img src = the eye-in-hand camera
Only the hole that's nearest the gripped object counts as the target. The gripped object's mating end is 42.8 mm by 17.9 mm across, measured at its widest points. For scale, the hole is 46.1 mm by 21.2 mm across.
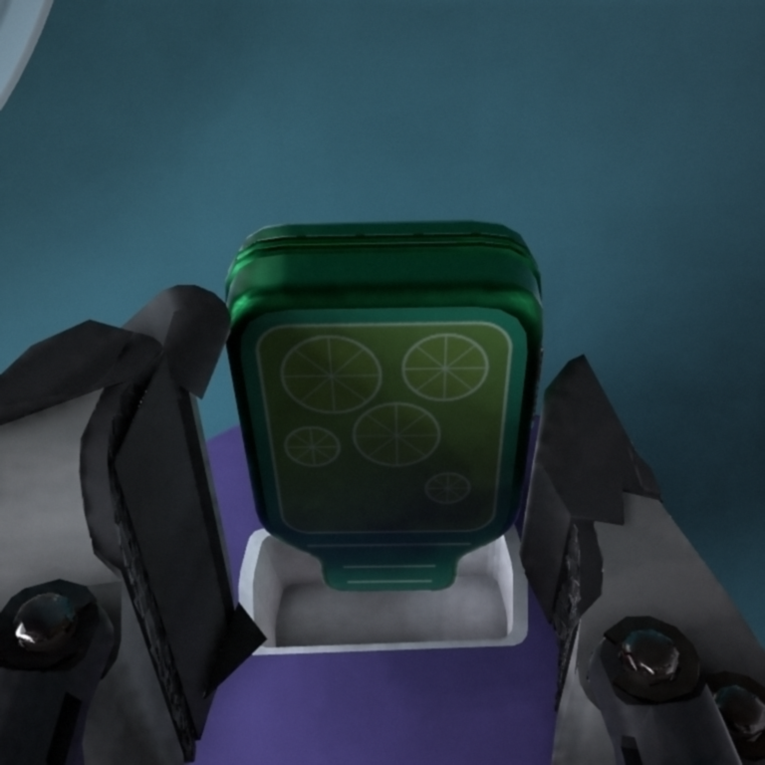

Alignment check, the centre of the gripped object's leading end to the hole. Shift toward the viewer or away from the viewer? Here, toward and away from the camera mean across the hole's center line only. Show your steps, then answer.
Leading end at (389, 557), hole at (381, 584)
Gap along the axis ≈ 2.2 mm
Pushed straight in, it lands at (390, 562)
Its miss has a component of 20.2 px away from the viewer
Scale that way ≈ 5.29 px/mm
Offset = 20.2 / 5.29 = 3.8 mm
Answer: Toward
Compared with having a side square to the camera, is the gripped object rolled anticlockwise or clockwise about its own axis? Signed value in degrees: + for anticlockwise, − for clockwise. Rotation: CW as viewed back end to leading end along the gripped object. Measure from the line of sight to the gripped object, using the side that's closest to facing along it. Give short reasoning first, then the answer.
Across its leading end, its midline runs from (326, 557) to (453, 556)
Square to the camera, that would run from (326, 558) to (453, 555)
So it's rolled about 1° clockwise
Answer: -1
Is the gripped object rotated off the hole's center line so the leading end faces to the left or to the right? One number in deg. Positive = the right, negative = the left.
-5
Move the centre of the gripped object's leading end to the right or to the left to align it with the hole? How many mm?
Left, 2.2 mm
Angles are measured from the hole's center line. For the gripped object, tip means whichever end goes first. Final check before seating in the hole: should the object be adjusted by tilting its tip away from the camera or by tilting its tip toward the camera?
It should be adjusted by tilting its tip 12° away from the camera.
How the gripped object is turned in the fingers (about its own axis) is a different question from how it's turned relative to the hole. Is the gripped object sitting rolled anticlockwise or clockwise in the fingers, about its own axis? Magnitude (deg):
0°
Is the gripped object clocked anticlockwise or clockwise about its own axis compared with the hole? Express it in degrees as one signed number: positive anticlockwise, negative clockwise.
0
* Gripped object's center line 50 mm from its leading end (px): (384, 336)
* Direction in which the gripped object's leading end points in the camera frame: [0.02, 0.74, 0.67]
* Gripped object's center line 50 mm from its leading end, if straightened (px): (364, 397)
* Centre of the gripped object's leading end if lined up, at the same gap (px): (381, 579)
